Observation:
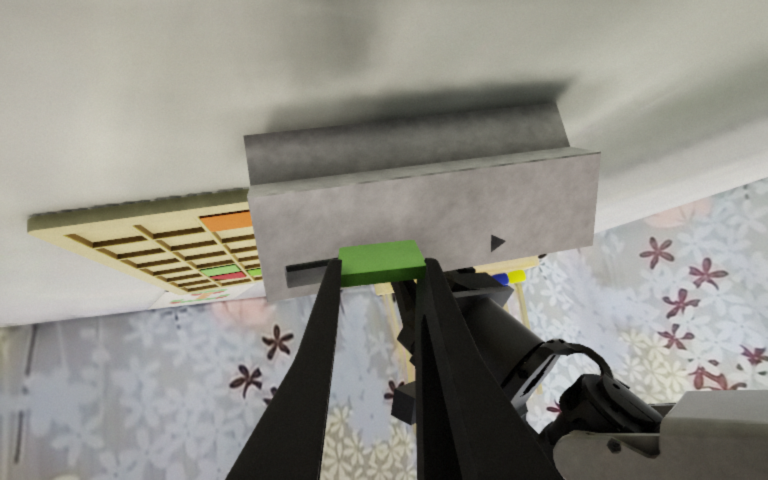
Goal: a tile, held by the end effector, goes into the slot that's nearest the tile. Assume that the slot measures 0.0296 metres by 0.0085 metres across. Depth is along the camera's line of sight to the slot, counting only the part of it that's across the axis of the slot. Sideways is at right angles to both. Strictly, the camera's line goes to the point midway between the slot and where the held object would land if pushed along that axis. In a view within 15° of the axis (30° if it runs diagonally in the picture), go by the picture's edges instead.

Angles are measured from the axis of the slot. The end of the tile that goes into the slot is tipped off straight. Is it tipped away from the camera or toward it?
away
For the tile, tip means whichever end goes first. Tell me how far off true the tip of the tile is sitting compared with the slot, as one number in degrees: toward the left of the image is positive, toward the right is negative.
-8°
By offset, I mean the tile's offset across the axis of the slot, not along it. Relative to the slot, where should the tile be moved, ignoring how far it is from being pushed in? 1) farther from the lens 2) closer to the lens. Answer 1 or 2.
1
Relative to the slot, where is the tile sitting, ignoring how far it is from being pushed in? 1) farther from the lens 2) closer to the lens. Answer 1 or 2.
2
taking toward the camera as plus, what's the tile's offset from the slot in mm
+4 mm
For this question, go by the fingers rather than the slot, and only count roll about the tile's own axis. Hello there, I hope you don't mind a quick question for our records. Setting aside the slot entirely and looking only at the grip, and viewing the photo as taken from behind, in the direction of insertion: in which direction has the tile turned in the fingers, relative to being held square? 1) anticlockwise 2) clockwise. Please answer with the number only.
1
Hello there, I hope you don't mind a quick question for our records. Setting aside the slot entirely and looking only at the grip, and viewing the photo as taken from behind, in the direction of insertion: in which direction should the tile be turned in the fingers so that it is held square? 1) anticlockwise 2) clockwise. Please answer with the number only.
2
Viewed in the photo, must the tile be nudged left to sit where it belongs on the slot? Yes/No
Yes
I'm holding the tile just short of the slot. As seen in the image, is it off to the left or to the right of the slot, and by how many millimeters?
To the right, 18 mm
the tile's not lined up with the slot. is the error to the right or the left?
to the right
